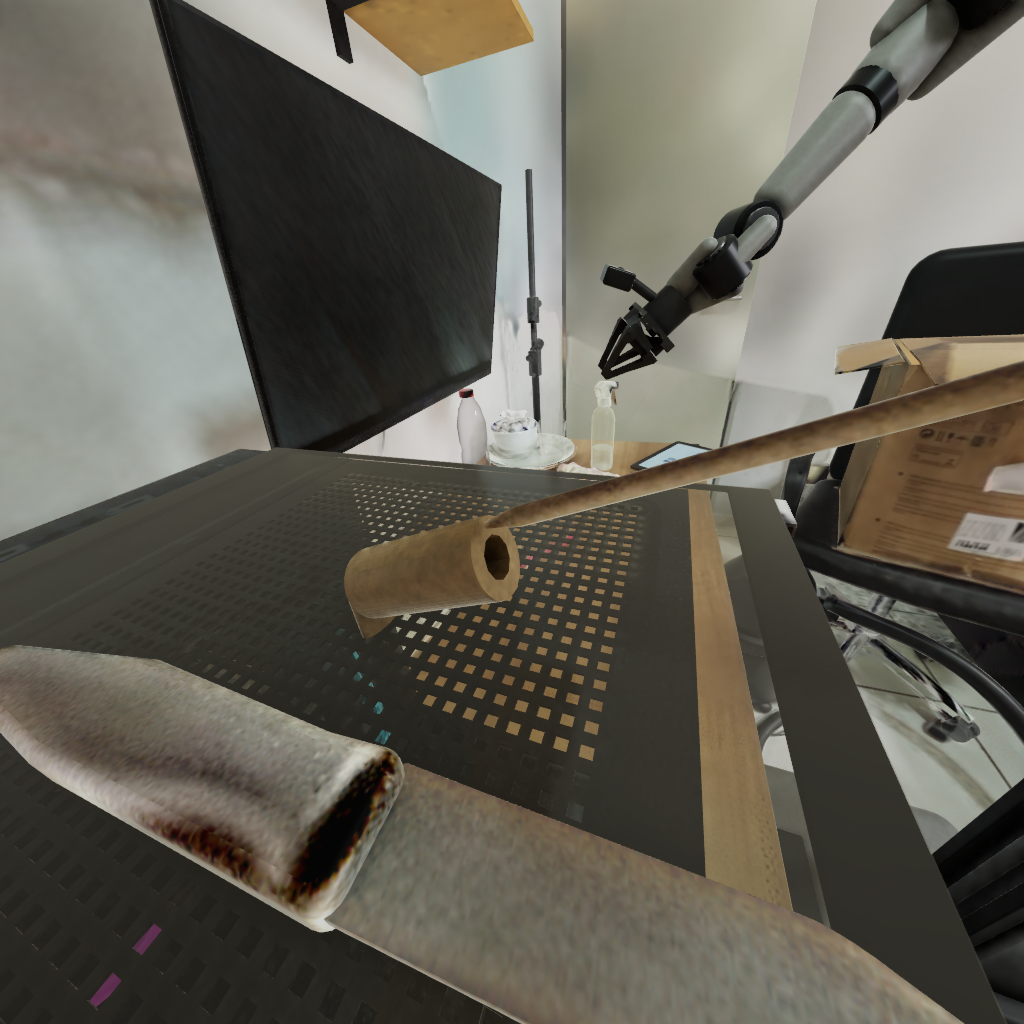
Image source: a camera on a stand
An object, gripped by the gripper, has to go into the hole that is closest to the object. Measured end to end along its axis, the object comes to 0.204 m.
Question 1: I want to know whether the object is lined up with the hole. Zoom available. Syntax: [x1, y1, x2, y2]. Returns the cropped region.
[390, 420, 600, 630]
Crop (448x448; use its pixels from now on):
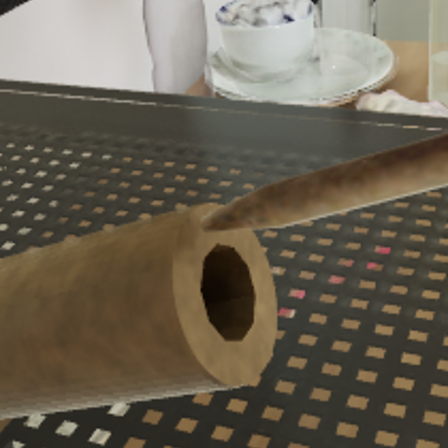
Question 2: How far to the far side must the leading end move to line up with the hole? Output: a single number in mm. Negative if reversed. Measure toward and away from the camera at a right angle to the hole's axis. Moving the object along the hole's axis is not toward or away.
4.1
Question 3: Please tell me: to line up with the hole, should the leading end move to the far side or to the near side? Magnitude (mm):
4.1 mm to the far side
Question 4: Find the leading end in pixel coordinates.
(205, 224)
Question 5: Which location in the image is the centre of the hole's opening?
(229, 292)
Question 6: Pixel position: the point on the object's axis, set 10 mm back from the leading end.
(293, 201)
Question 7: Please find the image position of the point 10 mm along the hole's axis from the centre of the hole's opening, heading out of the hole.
(315, 274)
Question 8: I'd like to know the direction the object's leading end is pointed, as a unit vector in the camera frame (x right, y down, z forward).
[-0.84, 0.23, 0.50]
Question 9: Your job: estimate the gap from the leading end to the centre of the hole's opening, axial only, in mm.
1.7
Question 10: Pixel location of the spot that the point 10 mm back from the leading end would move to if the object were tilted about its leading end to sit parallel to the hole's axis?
(293, 201)
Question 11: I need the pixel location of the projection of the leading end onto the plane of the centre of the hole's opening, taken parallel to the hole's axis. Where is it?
(191, 227)
